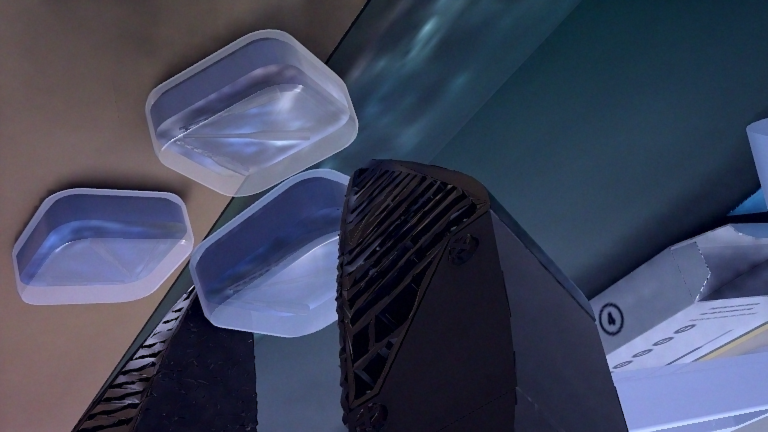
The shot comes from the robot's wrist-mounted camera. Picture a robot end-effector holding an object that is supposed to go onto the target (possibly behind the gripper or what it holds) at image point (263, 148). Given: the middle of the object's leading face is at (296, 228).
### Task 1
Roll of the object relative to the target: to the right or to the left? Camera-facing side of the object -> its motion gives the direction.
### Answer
Left
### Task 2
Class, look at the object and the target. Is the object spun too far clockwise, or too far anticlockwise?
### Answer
anticlockwise
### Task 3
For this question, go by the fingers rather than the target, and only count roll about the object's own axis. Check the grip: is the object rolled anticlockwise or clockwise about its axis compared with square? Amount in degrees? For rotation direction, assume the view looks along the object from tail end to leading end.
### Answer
Anticlockwise, 0.2°
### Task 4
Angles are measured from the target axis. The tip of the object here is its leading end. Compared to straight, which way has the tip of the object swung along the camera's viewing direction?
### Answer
Away from the camera
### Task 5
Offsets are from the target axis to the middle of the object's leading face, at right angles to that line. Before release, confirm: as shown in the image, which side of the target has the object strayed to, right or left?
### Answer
Right
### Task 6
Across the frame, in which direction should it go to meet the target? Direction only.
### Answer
left
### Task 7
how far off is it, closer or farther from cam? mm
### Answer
closer, 3.1 mm
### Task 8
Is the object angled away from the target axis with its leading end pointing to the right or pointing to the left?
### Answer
Left
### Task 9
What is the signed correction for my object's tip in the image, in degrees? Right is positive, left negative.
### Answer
4.3°
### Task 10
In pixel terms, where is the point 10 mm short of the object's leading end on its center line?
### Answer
(313, 271)
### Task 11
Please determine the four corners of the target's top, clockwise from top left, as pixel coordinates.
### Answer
(144, 160), (291, 77), (370, 138), (241, 206)
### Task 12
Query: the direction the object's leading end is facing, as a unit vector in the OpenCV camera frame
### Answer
[-0.37, -0.82, 0.43]
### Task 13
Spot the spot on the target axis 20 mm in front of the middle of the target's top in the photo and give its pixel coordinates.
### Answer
(289, 232)
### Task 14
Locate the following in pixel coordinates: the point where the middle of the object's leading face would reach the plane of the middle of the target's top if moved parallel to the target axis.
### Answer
(268, 139)
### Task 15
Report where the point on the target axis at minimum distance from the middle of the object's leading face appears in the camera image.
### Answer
(290, 236)
